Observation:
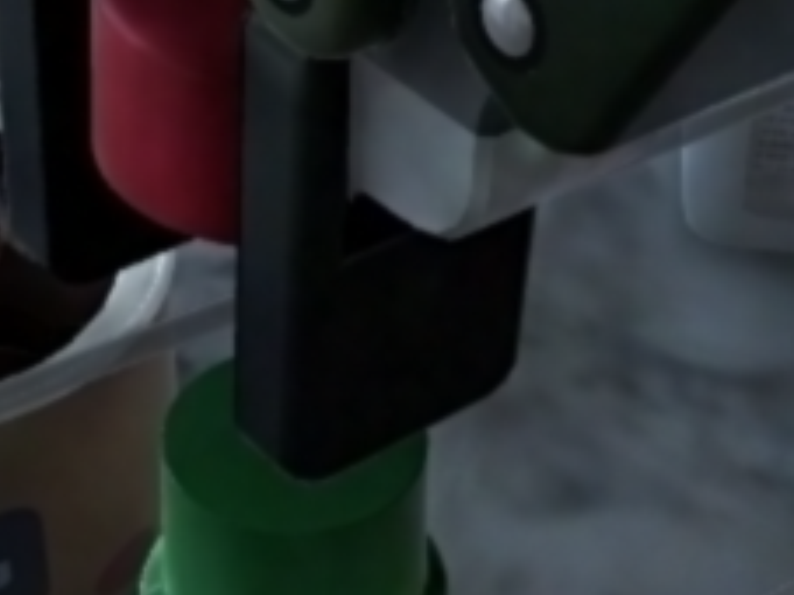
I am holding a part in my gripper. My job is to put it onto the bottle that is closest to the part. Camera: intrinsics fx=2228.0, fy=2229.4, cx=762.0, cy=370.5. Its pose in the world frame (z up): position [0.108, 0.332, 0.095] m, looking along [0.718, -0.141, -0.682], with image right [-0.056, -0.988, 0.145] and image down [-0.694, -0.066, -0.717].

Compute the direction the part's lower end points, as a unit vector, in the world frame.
[-0.06, 0.05, -1.00]
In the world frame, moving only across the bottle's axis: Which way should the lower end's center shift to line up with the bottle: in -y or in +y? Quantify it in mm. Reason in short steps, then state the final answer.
Move right ≈ 2.2 mm, along [0.10, -1.00, 0.00]
Move away from the camera ≈ -2.1 mm, along [1.00, 0.10, 0.00]
y: 2.2 × -1.0 + -2.1 × 0.1 = -2.4 mm
So: 2.4 mm -y
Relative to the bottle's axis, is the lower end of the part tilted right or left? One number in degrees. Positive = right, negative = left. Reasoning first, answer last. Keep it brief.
Lower end at (266, 150)
10 mm back along its center line: (273, 32)
If it were straight, that would be at (265, 37)
The difference has a component of 8.0 px right
At about 14.77 px/mm, that's 8.0 / 14.77 = 0.5 mm
Its back end leans asin(0.5 / 10) = 3° that way, so its lower end points left
So: -3
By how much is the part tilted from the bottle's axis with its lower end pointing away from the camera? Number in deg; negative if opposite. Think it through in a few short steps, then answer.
Lower end at (266, 150)
10 mm back along its center line: (273, 32)
If it were straight, that would be at (265, 37)
The difference has a component of 4.9 px away from the camera
At about 8.53 px/mm, that's 4.9 / 8.53 = 0.6 mm
Its back end leans asin(0.6 / 10) = 3° that way, so its lower end points toward the camera
So: -3
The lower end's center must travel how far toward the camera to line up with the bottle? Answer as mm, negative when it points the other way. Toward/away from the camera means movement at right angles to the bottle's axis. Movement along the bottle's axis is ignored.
2.1
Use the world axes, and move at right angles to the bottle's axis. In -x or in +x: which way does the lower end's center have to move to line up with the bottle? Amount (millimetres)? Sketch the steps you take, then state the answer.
Move right ≈ 2.2 mm, along [0.10, -1.00, 0.00]
Move away from the camera ≈ -2.1 mm, along [1.00, 0.10, 0.00]
x: 2.2 × 0.1 + -2.1 × 1.0 = -1.9 mm
So: 1.9 mm -x
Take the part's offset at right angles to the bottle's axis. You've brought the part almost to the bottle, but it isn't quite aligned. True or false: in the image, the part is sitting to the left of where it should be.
True
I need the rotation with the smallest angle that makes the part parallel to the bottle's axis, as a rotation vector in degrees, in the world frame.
[-3, -4, 0]
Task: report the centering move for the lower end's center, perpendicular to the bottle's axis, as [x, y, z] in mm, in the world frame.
[-1.9, -2.4, 0.0]
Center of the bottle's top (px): (296, 435)
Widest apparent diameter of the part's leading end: 341 px
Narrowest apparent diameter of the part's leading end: 190 px
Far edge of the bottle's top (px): (295, 343)
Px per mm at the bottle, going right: 12.7
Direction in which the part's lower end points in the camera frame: [-0.19, 0.75, 0.63]
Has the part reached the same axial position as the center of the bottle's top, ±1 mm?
No
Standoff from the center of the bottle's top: 27.4 mm
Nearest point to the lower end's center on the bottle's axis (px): (297, 169)
